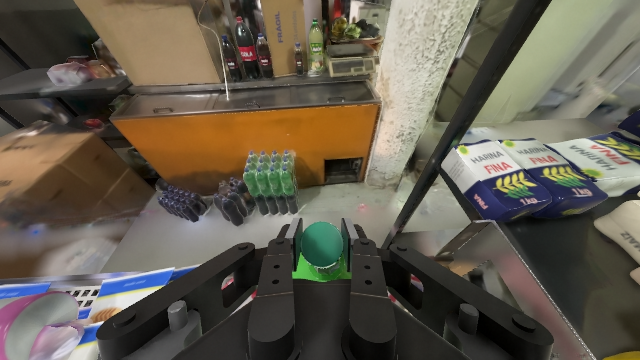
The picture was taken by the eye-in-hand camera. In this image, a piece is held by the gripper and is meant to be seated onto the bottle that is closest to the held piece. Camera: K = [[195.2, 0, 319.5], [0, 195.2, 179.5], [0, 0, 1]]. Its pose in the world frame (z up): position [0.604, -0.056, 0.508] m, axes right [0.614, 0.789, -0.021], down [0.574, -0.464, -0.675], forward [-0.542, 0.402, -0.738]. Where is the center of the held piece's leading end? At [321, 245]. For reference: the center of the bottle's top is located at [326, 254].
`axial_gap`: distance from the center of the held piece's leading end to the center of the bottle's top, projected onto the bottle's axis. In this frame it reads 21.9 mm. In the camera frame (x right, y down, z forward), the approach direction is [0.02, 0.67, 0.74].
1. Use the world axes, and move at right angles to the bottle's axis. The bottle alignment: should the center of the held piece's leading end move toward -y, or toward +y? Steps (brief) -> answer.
Move to the right ≈ 3.3 mm, along [0.61, 0.79, 0.00]
Move further from the camera ≈ 2.3 mm, along [-0.79, 0.61, 0.00]
y: 3.3 × 0.79 + 2.3 × 0.61 = 4.0 mm
Answer: +y
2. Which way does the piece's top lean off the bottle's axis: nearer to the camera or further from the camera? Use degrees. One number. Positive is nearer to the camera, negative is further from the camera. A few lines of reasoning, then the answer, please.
Bottom at [321, 245]
10 mm back along its center line: [321, 244]
If it were straight, that would be at [321, 240]
The difference has a component of 4.0 px nearer to the camera
At about 1.33 px/mm, that's 4.0 / 1.33 = 3.0 mm
Its top leans asin(3.0 / 10) = 17° that way, so its bottom points further from the camera
Answer: +17
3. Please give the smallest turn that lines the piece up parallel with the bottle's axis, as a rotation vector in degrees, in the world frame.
[-10, -14, 0]
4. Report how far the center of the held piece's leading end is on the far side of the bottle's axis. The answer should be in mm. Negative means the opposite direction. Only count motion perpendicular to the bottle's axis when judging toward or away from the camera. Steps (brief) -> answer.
Bottom at [321, 245], bottle at [326, 254]
Gap along the axis ≈ 21.9 mm
Pushed straight on, it lands at [322, 257]
Its miss has a component of 2.7 px nearer to the camera
Scale that way ≈ 1.18 px/mm
Offset = 2.7 / 1.18 = 2.3 mm
Answer: -2.3
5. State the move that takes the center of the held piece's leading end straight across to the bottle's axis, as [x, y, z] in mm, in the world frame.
[0.2, 4.0, 0.0]
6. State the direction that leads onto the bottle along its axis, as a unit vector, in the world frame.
[0.00, 0.00, -1.00]
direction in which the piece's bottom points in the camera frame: [0.01, 0.43, 0.91]
